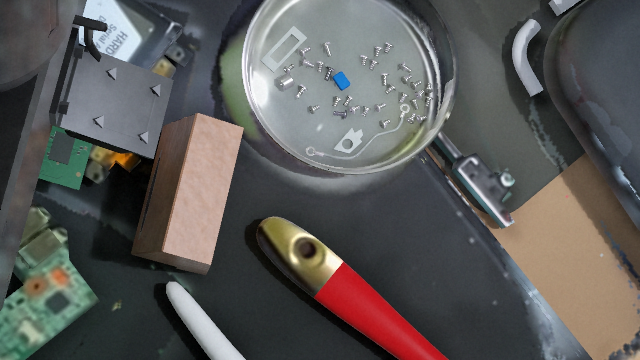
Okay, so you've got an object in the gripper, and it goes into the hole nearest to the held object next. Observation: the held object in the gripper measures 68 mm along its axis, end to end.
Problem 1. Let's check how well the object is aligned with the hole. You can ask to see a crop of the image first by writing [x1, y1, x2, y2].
[0, 20, 220, 240]
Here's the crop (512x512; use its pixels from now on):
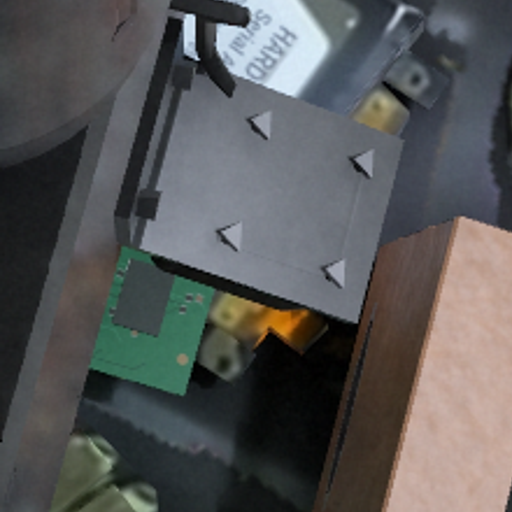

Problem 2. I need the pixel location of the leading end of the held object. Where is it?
[207, 311]

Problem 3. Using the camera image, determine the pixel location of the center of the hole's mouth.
[349, 406]

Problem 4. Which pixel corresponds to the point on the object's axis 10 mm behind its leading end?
[150, 294]

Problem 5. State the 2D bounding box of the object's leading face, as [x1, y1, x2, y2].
[182, 228, 231, 396]

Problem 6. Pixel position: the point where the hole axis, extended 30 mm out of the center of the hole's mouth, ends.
[183, 356]

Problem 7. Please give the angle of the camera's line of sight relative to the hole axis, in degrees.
74°

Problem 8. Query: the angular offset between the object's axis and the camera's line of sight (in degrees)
82°

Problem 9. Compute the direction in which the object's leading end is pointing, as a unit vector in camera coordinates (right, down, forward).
[0.91, 0.29, 0.31]

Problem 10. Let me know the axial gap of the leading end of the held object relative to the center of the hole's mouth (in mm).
26.8 mm

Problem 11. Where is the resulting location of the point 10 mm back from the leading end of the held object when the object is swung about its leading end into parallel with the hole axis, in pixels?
[151, 294]

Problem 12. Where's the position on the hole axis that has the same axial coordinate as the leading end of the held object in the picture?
[201, 362]

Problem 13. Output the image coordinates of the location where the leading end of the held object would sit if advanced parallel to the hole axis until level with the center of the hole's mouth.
[354, 356]

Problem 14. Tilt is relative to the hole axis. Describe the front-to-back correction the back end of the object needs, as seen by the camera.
Leaning toward the camera

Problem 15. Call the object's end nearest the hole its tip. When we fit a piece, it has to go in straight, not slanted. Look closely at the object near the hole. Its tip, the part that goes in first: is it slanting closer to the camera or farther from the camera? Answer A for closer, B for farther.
A

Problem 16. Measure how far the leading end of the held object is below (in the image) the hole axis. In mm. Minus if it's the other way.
-8.4

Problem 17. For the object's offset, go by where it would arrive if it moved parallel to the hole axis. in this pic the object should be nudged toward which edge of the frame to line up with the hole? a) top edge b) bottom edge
b

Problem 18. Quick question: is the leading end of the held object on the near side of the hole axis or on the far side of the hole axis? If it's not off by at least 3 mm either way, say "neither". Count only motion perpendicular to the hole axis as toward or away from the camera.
far side

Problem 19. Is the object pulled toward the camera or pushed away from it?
pushed
